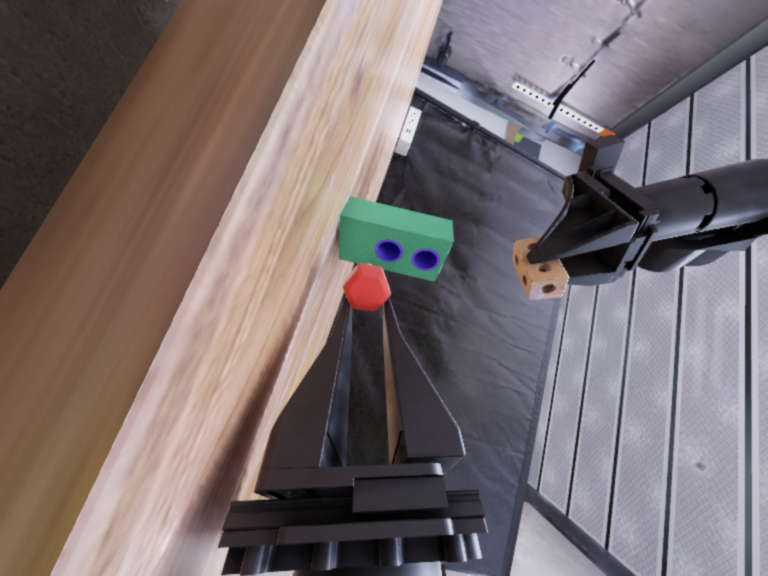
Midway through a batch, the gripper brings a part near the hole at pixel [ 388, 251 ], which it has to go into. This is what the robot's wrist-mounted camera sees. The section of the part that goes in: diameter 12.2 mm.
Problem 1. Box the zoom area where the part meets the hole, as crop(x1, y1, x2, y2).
crop(310, 210, 450, 350)
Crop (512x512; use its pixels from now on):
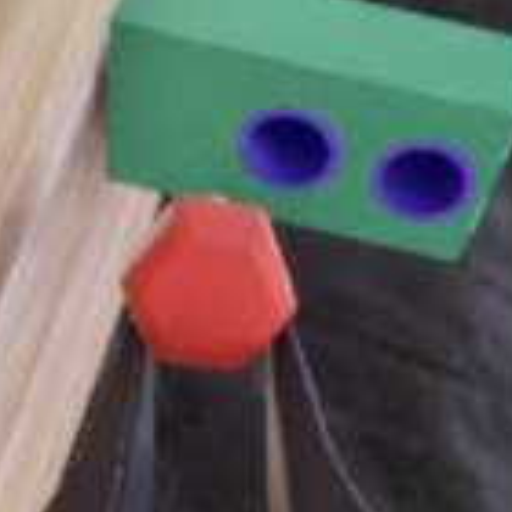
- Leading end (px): [206, 224]
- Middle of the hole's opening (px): [287, 151]
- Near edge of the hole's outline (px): [298, 118]
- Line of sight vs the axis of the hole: 39.1°
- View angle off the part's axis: 18.8°
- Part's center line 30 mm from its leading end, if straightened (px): [166, 351]
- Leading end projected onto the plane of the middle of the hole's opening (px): [230, 149]
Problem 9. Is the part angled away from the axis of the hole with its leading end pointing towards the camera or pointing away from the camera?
Away
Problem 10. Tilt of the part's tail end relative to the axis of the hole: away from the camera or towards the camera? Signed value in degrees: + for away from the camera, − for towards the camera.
-27.1
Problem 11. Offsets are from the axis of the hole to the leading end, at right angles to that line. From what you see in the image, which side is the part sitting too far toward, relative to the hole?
The left
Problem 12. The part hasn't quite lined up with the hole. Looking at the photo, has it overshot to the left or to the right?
It has overshot to the left.
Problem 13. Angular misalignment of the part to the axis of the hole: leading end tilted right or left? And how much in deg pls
Left, 7.4°
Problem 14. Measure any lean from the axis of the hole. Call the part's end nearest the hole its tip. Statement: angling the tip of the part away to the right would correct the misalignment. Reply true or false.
true
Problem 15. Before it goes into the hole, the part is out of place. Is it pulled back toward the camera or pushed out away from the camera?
Pushed out
